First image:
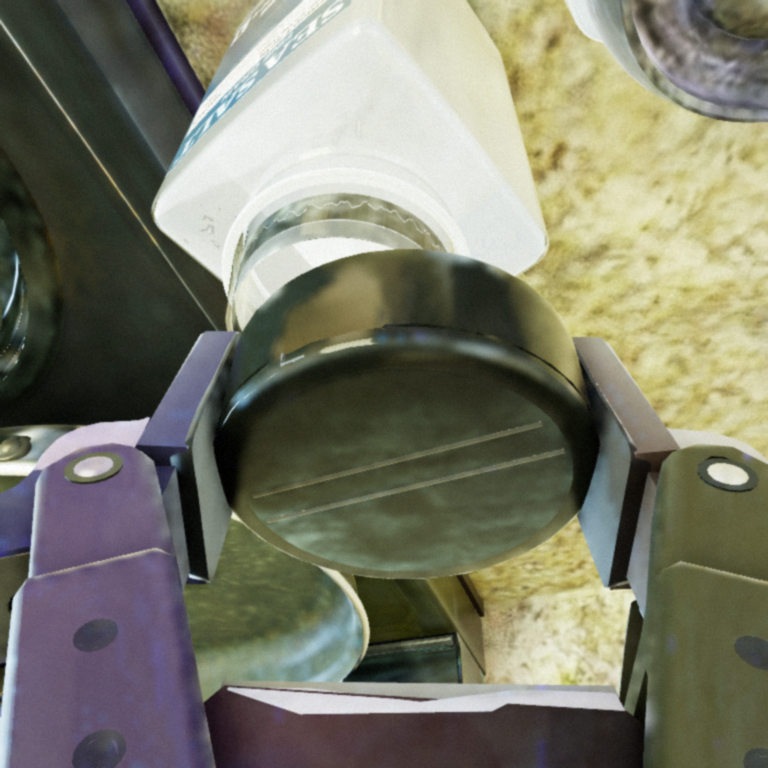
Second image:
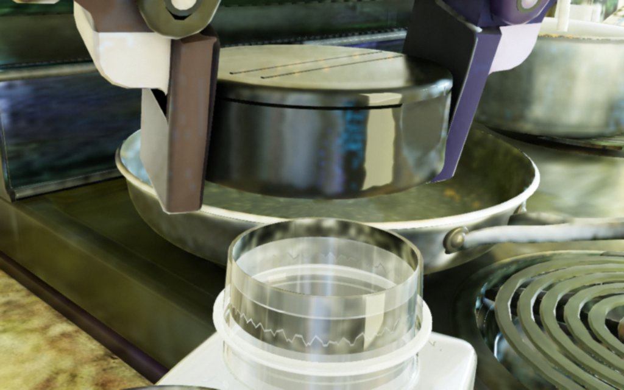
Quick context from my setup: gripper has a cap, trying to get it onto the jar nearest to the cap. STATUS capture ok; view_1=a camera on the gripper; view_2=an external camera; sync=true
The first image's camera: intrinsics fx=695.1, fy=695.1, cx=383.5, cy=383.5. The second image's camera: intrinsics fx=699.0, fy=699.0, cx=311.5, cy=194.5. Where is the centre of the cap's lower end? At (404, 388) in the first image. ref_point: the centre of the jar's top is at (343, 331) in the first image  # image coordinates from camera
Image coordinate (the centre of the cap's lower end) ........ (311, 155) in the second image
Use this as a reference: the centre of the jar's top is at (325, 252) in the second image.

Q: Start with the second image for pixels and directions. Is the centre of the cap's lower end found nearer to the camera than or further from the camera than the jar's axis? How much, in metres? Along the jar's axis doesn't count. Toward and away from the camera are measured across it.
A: 0.0185 m nearer

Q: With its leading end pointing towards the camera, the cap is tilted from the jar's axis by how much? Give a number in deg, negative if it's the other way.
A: 0
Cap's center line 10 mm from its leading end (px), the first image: (404, 435)
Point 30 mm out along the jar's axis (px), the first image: (332, 442)
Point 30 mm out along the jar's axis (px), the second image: (331, 136)
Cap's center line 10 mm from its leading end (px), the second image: (313, 108)
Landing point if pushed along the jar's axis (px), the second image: (305, 285)
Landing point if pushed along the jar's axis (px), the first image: (404, 275)

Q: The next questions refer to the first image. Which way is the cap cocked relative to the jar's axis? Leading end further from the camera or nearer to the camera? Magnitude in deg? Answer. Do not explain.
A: 0 degrees
